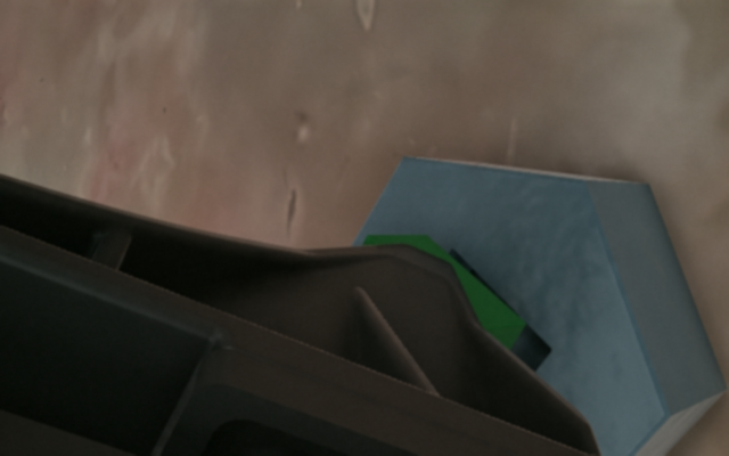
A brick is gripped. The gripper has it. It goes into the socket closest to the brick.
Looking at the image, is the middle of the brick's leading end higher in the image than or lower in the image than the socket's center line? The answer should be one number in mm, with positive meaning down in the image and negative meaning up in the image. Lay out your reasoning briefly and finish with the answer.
Leading end at (440, 334), socket at (461, 349)
Gap along the axis ≈ 6.9 mm
Pushed straight in, it lands at (459, 330)
Its miss has a component of 18.9 px up in the image
Scale that way ≈ 4.48 px/mm
Offset = 18.9 / 4.48 = 4.2 mm
Final answer: -4.2
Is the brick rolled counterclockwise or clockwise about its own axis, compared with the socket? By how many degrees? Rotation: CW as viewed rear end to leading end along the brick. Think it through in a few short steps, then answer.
Across its leading end, its midline runs from (396, 290) to (490, 382)
Matched to the socket, that would run from (399, 285) to (486, 387)
So it's rolled about 5° counterclockwise
Final answer: 5 deg counterclockwise
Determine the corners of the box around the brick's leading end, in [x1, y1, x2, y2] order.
[368, 233, 527, 438]
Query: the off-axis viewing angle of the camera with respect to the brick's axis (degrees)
39
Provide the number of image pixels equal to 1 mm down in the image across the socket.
4.5
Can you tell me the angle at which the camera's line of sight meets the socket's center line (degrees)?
37
